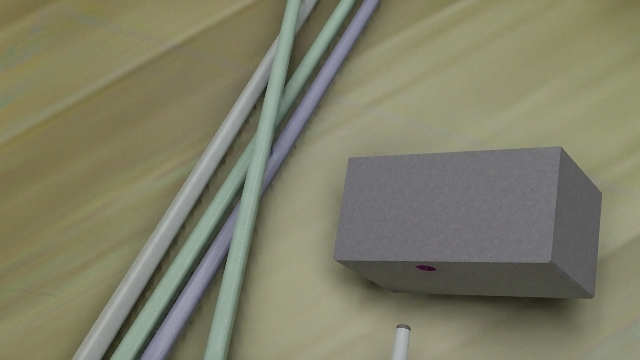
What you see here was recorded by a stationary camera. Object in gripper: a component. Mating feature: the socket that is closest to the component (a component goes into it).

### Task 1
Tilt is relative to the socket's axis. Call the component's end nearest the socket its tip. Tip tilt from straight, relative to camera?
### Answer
11° away from the camera.
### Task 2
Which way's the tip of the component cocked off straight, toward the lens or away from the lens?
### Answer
Away
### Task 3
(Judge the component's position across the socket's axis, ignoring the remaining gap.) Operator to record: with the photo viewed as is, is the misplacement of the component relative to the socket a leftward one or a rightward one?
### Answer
Leftward
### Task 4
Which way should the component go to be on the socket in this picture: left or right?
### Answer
right
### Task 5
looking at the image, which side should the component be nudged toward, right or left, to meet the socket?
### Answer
right
